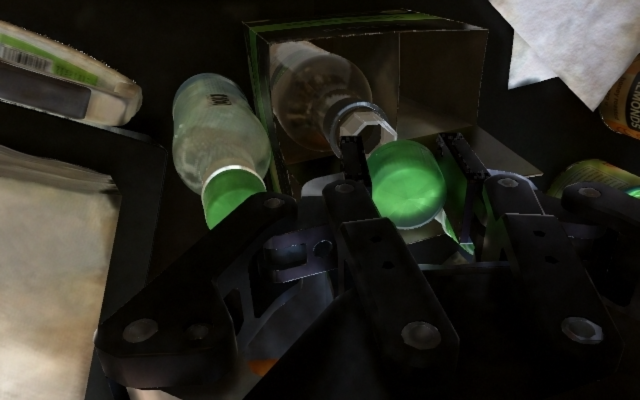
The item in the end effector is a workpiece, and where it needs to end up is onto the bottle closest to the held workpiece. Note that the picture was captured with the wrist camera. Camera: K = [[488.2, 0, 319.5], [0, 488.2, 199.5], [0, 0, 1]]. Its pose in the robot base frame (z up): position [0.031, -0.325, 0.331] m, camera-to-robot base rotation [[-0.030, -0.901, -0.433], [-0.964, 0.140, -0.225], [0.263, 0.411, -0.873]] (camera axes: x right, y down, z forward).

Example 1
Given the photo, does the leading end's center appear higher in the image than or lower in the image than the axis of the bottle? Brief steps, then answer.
Leading end at (399, 173), bottle at (373, 145)
Gap along the axis ≈ 23.7 mm
Pushed straight on, it lands at (374, 151)
Its miss has a component of 5.9 px toward the bottom of the picture
Scale that way ≈ 2.46 px/mm
Offset = 5.9 / 2.46 = 2.4 mm
So: Lower
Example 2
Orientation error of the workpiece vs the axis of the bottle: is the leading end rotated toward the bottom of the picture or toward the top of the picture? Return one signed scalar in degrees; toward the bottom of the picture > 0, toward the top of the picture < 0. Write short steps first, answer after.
Leading end at (399, 173)
10 mm back along its center line: (404, 188)
If it were straight, that would be at (412, 184)
The difference has a component of 3.4 px toward the bottom of the picture
At about 2.8 px/mm, that's 3.4 / 2.8 = 1.2 mm
Its tail end leans asin(1.2 / 10) = 7° that way, so its leading end points toward the top of the picture
So: -7
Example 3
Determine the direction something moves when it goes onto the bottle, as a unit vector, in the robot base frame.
[0.00, 0.00, -1.00]
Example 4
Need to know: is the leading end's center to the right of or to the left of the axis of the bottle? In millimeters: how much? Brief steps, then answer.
Leading end at (399, 173), bottle at (373, 145)
Gap along the axis ≈ 23.7 mm
Pushed straight on, it lands at (374, 151)
Its miss has a component of 1.7 px to the right
Scale that way ≈ 2.43 px/mm
Offset = 1.7 / 2.43 = 0.7 mm
So: Right, 0.7 mm
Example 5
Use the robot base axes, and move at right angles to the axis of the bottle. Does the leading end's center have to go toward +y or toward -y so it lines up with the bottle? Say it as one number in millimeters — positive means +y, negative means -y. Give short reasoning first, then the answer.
Move to the right ≈ -0.7 mm, along [-0.03, -1.00, 0.00]
Move toward the bottom of the picture ≈ -2.4 mm, along [-1.00, 0.03, 0.00]
y: -0.7 × -1.0 + -2.4 × 0.03 = 0.6 mm
So: 0.6
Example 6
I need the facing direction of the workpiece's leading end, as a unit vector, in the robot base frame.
[0.11, -0.25, -0.96]
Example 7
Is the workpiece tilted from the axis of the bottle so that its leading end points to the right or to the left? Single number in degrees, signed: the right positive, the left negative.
14
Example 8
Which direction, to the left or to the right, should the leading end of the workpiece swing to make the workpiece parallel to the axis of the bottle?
Left
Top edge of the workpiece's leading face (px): (403, 139)
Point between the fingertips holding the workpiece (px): (398, 160)
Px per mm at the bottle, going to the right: 2.4
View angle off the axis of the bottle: 28 degrees
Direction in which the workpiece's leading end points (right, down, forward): [-0.02, -0.53, 0.85]
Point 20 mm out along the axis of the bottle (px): (394, 163)
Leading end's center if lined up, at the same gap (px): (398, 167)
